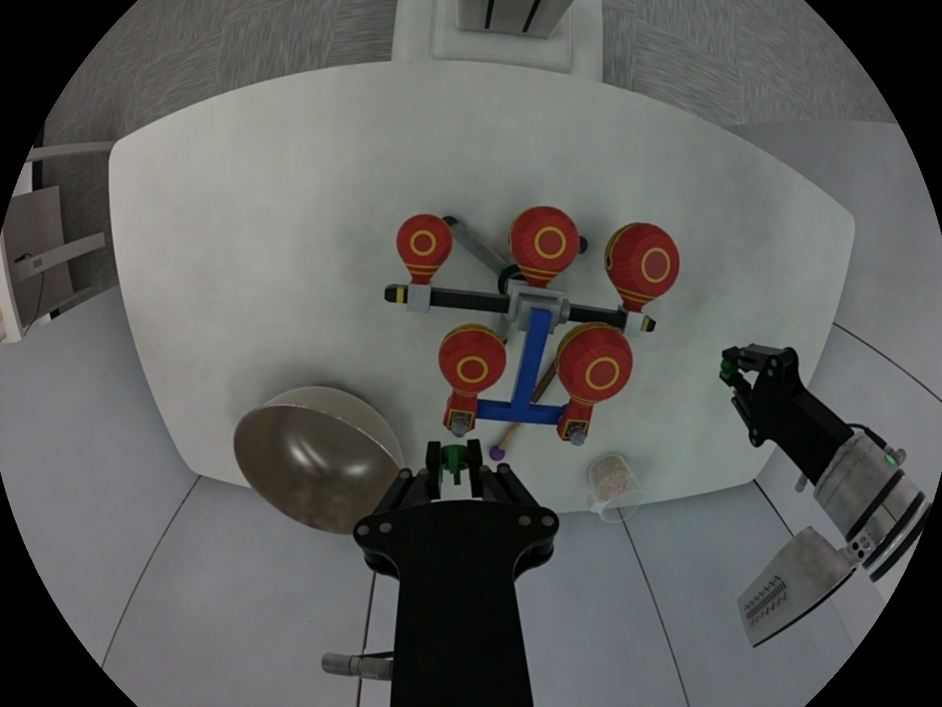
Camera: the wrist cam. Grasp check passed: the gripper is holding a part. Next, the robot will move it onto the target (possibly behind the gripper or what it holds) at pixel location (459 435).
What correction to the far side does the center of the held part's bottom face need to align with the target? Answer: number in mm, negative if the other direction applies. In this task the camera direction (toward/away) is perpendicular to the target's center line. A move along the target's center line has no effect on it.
0
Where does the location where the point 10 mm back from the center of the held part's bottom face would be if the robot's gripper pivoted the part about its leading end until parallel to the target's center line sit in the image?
(454, 461)
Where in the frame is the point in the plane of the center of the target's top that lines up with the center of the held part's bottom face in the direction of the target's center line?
(455, 435)
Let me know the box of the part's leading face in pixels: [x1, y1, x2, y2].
[439, 443, 469, 454]
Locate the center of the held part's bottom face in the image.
(454, 449)
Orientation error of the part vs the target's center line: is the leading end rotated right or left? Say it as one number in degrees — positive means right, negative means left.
-2.0
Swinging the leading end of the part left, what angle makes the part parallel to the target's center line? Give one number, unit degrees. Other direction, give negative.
-2.0
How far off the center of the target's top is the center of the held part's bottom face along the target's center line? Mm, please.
13 mm
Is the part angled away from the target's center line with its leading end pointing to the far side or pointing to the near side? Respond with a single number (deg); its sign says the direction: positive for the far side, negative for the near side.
-26.0
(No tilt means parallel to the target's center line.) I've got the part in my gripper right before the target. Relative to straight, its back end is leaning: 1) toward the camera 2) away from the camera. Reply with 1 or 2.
2
